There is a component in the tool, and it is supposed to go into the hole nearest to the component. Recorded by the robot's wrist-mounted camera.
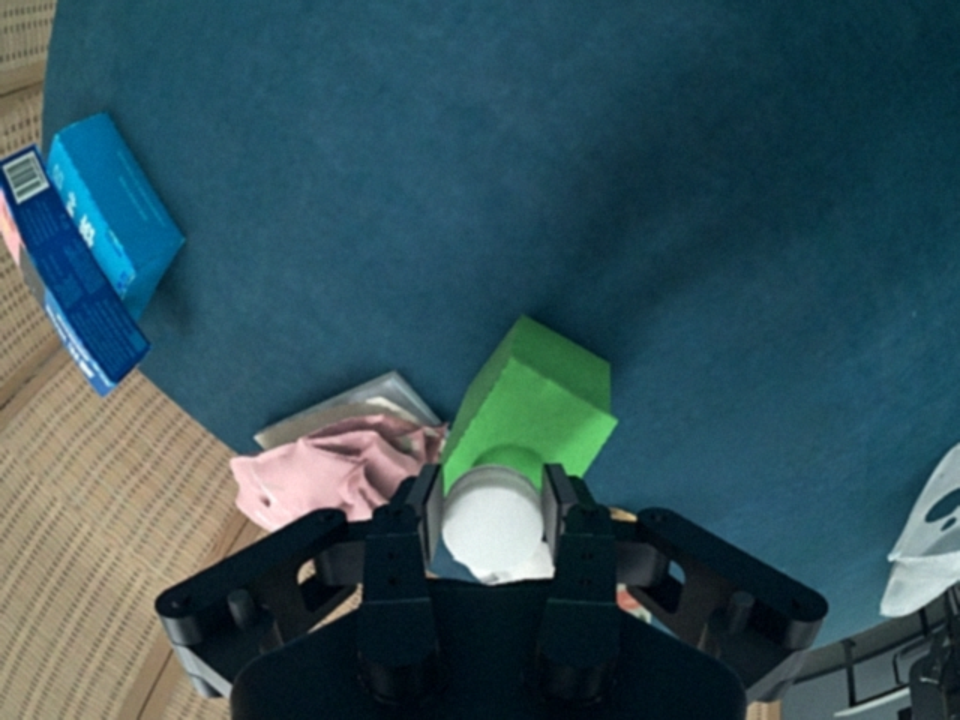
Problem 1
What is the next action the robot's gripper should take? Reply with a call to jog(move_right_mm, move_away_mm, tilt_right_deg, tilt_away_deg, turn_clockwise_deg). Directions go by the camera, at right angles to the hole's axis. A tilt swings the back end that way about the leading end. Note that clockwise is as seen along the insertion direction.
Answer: jog(7.5, 2.4, 0, 0, 0)
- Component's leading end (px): (492, 508)
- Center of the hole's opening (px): (509, 483)
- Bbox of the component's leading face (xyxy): [444, 463, 541, 549]
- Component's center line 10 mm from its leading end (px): (492, 520)
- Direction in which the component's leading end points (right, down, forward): [0.03, -0.09, 1.00]
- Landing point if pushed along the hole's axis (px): (492, 479)
